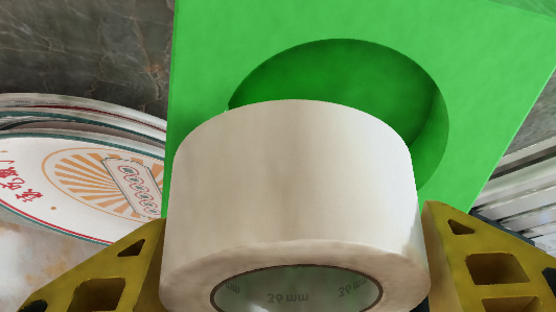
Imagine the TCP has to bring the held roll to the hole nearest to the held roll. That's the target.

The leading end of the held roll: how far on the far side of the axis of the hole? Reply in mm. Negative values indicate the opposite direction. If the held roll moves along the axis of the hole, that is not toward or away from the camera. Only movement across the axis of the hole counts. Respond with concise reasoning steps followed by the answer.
Leading end at x=294, y=177, hole at x=336, y=144
Gap along the axis ≈ 11.3 mm
Pushed straight in, it lands at x=293, y=152
Its miss has a component of 5.7 px away from the camera
Scale that way ≈ 2.66 px/mm
Offset = 5.7 / 2.66 = 2.1 mm
=> 2.1
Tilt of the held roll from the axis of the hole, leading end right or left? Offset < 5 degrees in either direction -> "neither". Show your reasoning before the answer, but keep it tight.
Leading end at x=294, y=177
30 mm back along its center line: x=296, y=275
If it were straight, that would be at x=295, y=257
The difference has a component of 1.0 px left
At about 4.02 px/mm, that's 1.0 / 4.02 = 0.2 mm
Its back end leans asin(0.2 / 30) = 0° that way
=> neither
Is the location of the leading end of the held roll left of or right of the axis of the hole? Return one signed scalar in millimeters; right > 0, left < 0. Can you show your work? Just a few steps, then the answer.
Leading end at x=294, y=177, hole at x=336, y=144
Gap along the axis ≈ 11.3 mm
Pushed straight in, it lands at x=293, y=152
Its miss has a component of 42.7 px left
Scale that way ≈ 3.35 px/mm
Offset = 42.7 / 3.35 = 12.7 mm
=> -12.7
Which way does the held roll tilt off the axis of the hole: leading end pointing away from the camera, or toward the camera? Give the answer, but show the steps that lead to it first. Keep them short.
Leading end at x=294, y=177
30 mm back along its center line: x=296, y=275
If it were straight, that would be at x=295, y=257
The difference has a component of 21.6 px away from the camera
At about 2.58 px/mm, that's 21.6 / 2.58 = 8.4 mm
Its back end leans asin(8.4 / 30) = 16° that way, so its leading end points toward the camera
=> toward
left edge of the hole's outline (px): x=222, y=150
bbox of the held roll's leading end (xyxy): [172, 98, 410, 230]
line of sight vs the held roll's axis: 57 degrees
